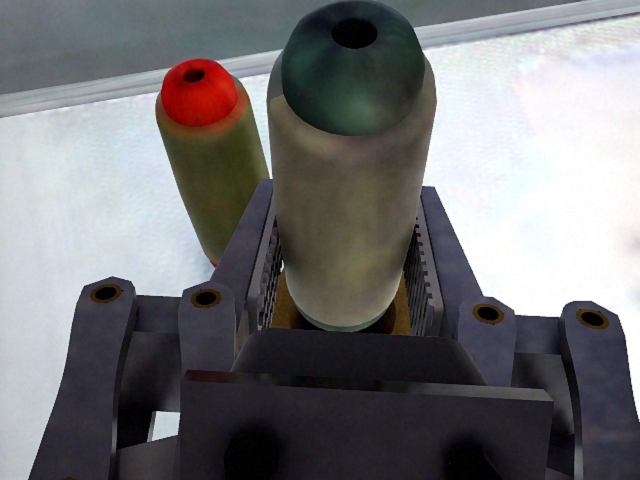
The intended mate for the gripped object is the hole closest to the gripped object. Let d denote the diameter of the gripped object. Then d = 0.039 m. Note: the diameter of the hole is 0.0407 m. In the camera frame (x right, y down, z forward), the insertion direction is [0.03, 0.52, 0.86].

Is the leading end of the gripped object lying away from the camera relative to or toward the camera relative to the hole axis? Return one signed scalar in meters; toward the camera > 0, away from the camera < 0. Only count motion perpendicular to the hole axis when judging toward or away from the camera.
-0.0042
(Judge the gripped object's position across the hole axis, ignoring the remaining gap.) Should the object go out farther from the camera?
No
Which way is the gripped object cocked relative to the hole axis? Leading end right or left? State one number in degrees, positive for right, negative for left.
-0.6
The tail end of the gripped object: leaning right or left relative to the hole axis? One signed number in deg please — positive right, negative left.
0.6
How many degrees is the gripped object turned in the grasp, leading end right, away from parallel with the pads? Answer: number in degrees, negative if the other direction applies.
0.8
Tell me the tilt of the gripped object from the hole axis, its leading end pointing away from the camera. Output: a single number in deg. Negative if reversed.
4.9
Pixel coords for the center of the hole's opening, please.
(341, 310)
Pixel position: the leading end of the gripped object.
(342, 282)
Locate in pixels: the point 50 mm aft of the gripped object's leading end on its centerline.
(345, 214)
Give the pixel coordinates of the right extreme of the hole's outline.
(396, 312)
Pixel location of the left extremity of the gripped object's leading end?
(290, 280)
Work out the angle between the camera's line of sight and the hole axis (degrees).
23.7°
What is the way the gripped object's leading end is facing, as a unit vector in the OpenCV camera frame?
[0.02, 0.44, 0.90]
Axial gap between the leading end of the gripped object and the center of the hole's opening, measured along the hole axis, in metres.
0.0159 m
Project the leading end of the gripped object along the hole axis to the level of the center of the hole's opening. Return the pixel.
(341, 300)
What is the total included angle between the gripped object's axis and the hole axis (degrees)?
5.0°
